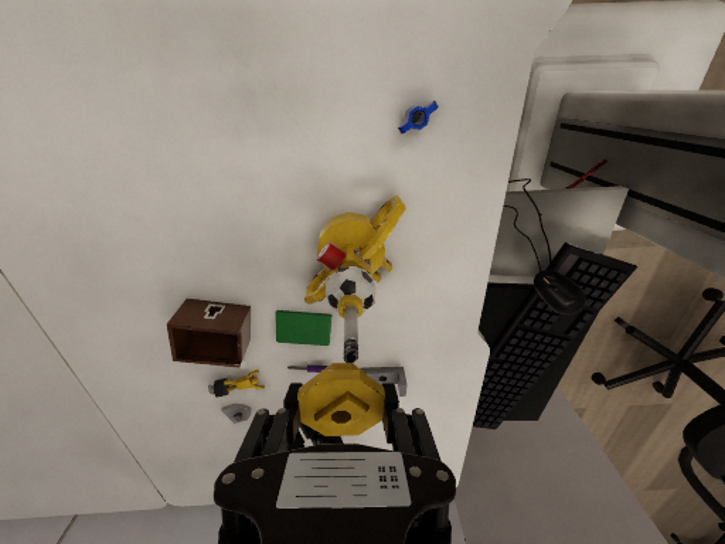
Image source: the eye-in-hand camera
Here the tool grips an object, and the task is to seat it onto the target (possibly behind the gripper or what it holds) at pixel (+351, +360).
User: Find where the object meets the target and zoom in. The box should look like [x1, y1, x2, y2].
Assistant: [240, 300, 390, 450]
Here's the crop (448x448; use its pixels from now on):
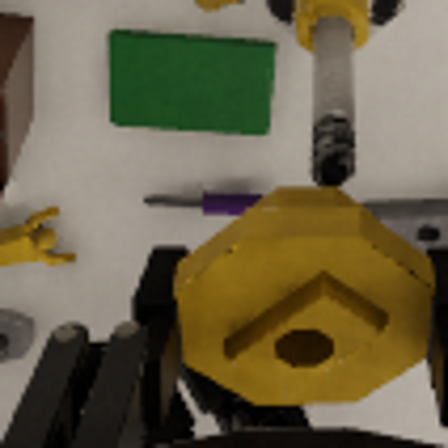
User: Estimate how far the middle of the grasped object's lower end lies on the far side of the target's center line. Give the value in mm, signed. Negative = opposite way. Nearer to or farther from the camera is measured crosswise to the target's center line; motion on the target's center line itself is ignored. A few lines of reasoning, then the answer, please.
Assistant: Leading end at (307, 234), target at (333, 179)
Gap along the axis ≈ 12.4 mm
Pushed straight on, it lands at (308, 189)
Its miss has a component of 9.9 px further from the camera
Scale that way ≈ 3.27 px/mm
Offset = 9.9 / 3.27 = 3.0 mm
=> 3.0
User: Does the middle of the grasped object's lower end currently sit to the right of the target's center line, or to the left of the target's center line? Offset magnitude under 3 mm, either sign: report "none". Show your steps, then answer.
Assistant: Leading end at (307, 234), target at (333, 179)
Gap along the axis ≈ 12.4 mm
Pushed straight on, it lands at (308, 189)
Its miss has a component of 24.6 px to the left
Scale that way ≈ 4.56 px/mm
Offset = 24.6 / 4.56 = 5.4 mm
=> Left
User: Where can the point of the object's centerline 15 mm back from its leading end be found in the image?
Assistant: (306, 295)
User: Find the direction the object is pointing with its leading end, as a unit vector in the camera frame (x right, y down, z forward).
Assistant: [-0.04, -0.49, 0.87]
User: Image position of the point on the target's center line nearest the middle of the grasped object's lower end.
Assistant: (333, 224)
